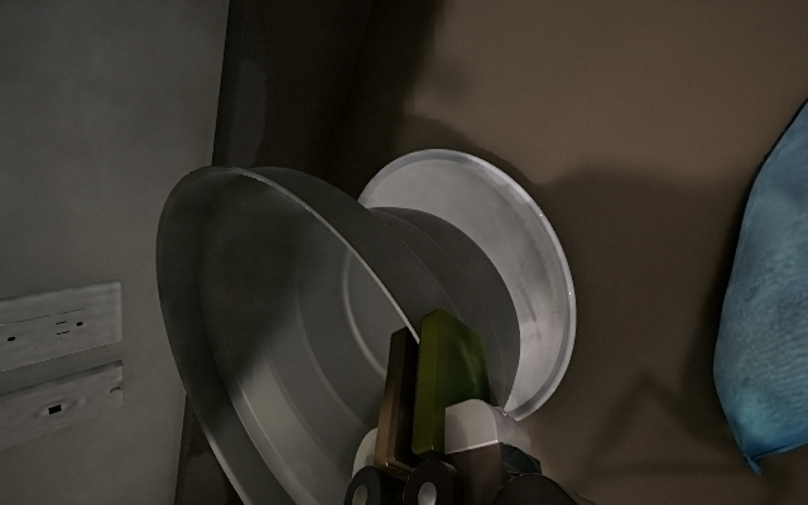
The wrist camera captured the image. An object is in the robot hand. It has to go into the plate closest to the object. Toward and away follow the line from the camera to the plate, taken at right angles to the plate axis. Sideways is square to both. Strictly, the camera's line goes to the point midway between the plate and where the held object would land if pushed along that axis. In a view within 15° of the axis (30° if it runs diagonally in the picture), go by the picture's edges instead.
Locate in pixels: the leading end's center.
(419, 313)
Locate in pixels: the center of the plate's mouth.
(431, 293)
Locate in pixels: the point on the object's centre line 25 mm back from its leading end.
(395, 328)
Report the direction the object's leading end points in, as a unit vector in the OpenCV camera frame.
[0.61, -0.27, 0.74]
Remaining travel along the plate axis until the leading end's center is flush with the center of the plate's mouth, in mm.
23.8 mm
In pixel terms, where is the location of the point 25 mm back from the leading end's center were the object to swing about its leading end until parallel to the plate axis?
(393, 323)
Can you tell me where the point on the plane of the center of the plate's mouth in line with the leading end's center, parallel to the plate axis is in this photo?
(440, 304)
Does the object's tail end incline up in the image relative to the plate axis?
no
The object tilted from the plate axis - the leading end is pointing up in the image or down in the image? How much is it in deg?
8° up
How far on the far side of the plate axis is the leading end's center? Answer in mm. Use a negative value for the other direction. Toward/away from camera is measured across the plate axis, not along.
-4.5
